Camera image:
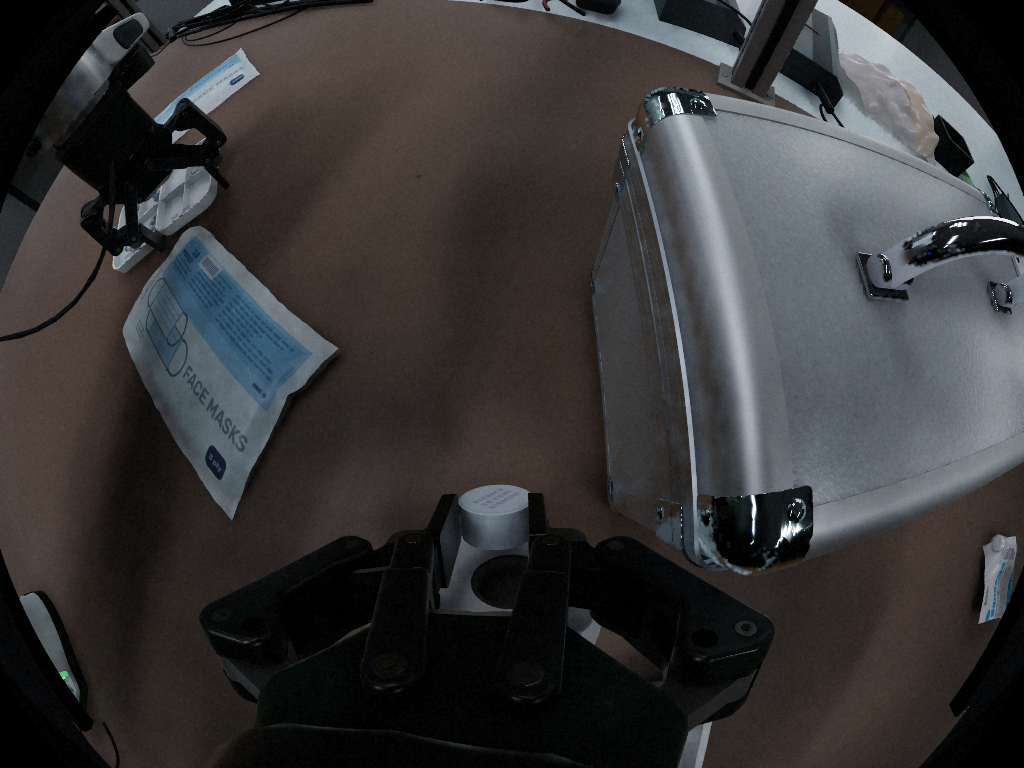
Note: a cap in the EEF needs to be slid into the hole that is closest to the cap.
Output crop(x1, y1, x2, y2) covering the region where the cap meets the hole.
crop(410, 460, 600, 650)
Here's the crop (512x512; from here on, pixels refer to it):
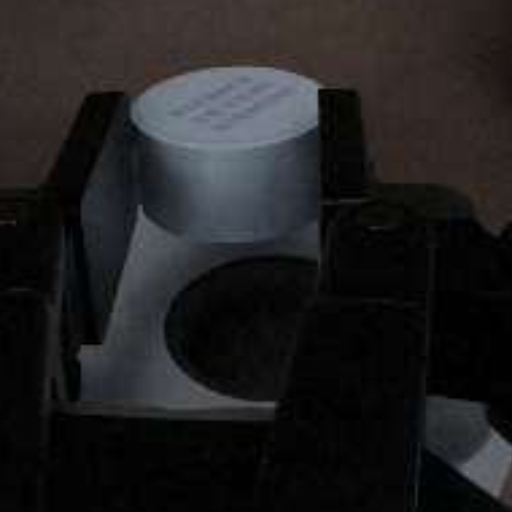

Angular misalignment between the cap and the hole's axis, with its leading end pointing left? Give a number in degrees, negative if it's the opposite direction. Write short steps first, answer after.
Leading end at (237, 193)
10 mm back along its center line: (233, 136)
If it were straight, that would be at (233, 141)
The difference has a component of 0.3 px left
At about 6.7 px/mm, that's 0.3 / 6.7 = 0.0 mm
Its back end leans asin(0.0 / 10) = 0° that way
Answer: 0

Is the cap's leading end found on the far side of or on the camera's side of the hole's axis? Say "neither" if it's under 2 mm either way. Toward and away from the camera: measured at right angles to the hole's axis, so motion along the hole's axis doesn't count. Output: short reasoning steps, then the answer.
Leading end at (237, 193), hole at (271, 323)
Gap along the axis ≈ 29.5 mm
Pushed straight in, it lands at (246, 327)
Its miss has a component of 2.3 px towards the camera
Scale that way ≈ 4.03 px/mm
Offset = 2.3 / 4.03 = 0.6 mm
Answer: neither

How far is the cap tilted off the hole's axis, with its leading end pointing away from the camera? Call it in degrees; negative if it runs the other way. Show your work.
Leading end at (237, 193)
10 mm back along its center line: (233, 136)
If it were straight, that would be at (233, 141)
The difference has a component of 6.1 px away from the camera
At about 3.77 px/mm, that's 6.1 / 3.77 = 1.6 mm
Its back end leans asin(1.6 / 10) = 9° that way, so its leading end points towards the camera
Answer: -9

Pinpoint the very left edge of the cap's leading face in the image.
(140, 197)

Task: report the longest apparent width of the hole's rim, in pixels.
194

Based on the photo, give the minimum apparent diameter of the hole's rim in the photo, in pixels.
131

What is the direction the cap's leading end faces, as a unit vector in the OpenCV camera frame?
[0.05, 0.99, 0.13]
